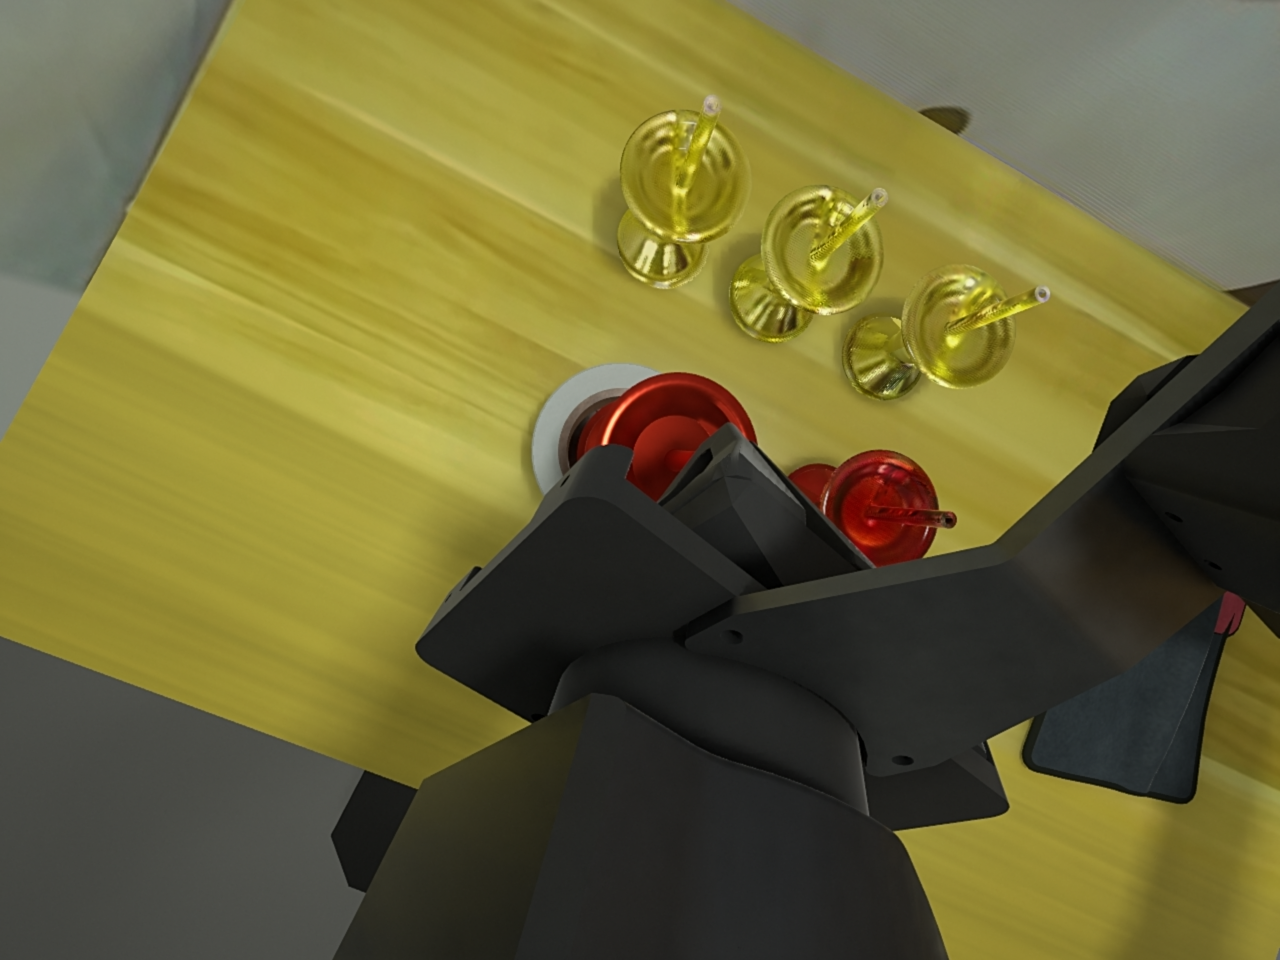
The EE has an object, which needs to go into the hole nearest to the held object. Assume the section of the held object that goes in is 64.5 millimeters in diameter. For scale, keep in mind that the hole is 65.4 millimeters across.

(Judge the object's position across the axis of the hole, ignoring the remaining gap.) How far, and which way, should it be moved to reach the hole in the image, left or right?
5.2 mm left

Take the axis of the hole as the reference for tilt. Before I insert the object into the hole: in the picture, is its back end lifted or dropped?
Dropped

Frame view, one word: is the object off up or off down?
down

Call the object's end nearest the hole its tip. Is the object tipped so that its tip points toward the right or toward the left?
Its tip points toward the left.
